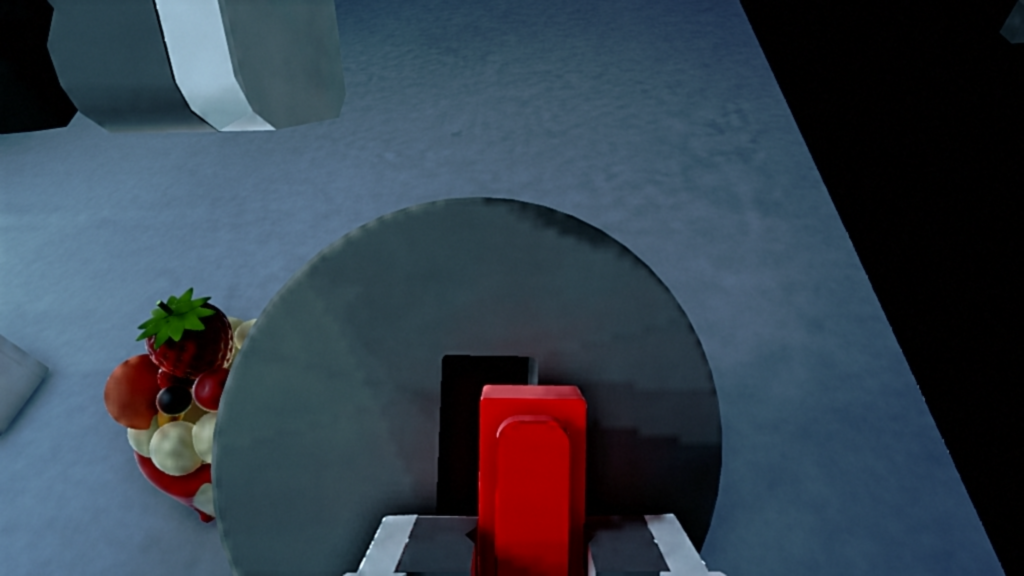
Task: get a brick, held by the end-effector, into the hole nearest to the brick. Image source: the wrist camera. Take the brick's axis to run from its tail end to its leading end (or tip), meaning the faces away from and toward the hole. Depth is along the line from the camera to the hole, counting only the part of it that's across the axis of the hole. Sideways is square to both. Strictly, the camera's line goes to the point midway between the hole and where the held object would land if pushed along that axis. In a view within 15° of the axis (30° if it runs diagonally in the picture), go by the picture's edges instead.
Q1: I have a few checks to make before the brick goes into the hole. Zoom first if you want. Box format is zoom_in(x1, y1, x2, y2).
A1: zoom_in(330, 246, 660, 576)
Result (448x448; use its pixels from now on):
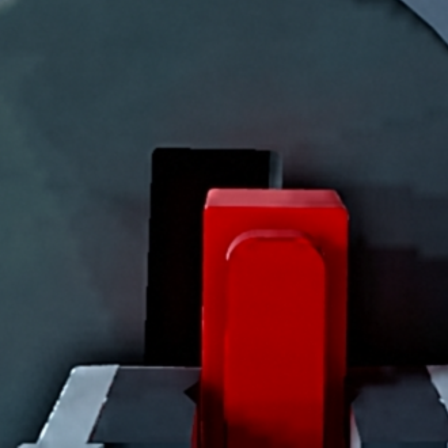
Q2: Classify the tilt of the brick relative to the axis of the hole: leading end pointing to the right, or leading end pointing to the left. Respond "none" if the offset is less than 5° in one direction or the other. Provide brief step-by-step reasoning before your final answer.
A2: Leading end at (271, 316)
10 mm back along its center line: (274, 349)
If it were straight, that would be at (289, 343)
The difference has a component of 16.2 px to the left
At about 9.23 px/mm, that's 16.2 / 9.23 = 1.8 mm
Its tail end leans asin(1.8 / 10) = 10° that way, so its leading end points to the right
Answer: right
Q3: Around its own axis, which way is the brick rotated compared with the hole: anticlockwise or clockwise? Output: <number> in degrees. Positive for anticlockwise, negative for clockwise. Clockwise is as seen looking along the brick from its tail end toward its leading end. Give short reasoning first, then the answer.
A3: Across its leading end, its midline runs from (206, 315) to (336, 317)
Matched to the hole, that would run from (206, 314) to (336, 319)
So it's rolled about 1° anticlockwise
Answer: 1
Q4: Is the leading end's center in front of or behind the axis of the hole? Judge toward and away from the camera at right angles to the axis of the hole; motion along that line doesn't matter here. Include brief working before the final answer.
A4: Leading end at (271, 316), hole at (214, 277)
Gap along the axis ≈ 2.7 mm
Pushed straight in, it lands at (266, 310)
Its miss has a component of 56.3 px away from the viewer
Scale that way ≈ 7.79 px/mm
Offset = 56.3 / 7.79 = 7.2 mm
Answer: behind
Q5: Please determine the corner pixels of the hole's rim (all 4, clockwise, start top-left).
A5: (152, 147), (282, 150), (275, 406), (142, 411)
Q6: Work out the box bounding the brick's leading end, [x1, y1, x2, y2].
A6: [204, 188, 337, 444]
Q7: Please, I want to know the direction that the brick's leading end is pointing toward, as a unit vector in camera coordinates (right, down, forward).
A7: [0.00, 0.00, 1.00]
